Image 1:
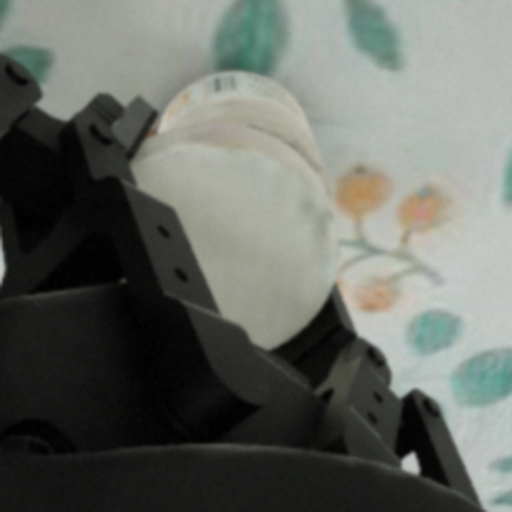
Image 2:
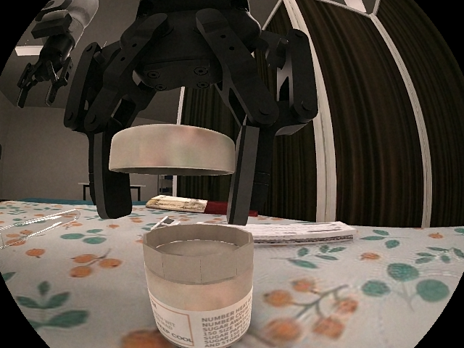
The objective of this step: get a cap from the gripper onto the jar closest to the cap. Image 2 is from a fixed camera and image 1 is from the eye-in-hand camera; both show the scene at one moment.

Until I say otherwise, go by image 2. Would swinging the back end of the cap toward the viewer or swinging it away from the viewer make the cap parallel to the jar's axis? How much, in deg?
away, 0.6 degrees

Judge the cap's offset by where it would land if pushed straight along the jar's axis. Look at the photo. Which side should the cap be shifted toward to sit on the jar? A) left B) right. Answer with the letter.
B

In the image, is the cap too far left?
Yes

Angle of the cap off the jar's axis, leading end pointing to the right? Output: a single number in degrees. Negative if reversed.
0.4
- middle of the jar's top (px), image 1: (241, 211)
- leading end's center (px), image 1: (211, 235)
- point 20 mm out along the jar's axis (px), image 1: (245, 249)
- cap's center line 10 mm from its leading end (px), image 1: (211, 258)
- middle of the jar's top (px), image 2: (197, 235)
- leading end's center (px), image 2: (171, 172)
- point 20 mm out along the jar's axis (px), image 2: (197, 189)
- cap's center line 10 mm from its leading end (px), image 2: (172, 149)
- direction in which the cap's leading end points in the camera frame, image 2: [0.00, 1.00, -0.06]
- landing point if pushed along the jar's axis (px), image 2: (172, 234)
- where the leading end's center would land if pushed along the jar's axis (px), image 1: (209, 184)
